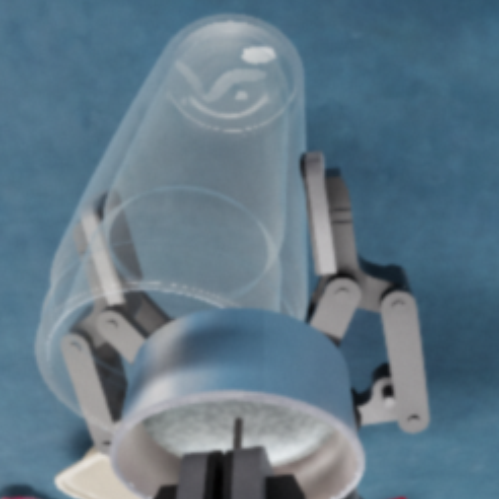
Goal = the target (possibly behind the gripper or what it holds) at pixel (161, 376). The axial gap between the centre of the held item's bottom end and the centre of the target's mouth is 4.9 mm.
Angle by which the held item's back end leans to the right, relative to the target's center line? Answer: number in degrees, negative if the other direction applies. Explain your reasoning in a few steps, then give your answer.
Leading end at [240, 384]
10 mm back along its center line: [238, 422]
If it were straight, that would be at [237, 422]
The difference has a component of 1.4 px to the right
At about 4.77 px/mm, that's 1.4 / 4.77 = 0.3 mm
Its back end leans asin(0.3 / 10) = 2° that way, so its leading end points to the left
Answer: +2

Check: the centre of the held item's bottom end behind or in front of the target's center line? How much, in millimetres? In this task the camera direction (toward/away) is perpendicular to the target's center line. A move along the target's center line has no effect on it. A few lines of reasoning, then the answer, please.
Leading end at [240, 384], target at [161, 376]
Gap along the axis ≈ 4.9 mm
Pushed straight in, it lands at [241, 367]
Its miss has a component of 19.2 px toward the viewer
Scale that way ≈ 2.7 px/mm
Offset = 19.2 / 2.7 = 7.1 mm
Answer: In front, 7.1 mm

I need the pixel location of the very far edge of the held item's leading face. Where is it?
[227, 441]

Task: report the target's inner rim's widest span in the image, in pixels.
230 px

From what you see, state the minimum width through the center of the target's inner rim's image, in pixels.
142 px

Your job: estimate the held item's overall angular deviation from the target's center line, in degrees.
2°
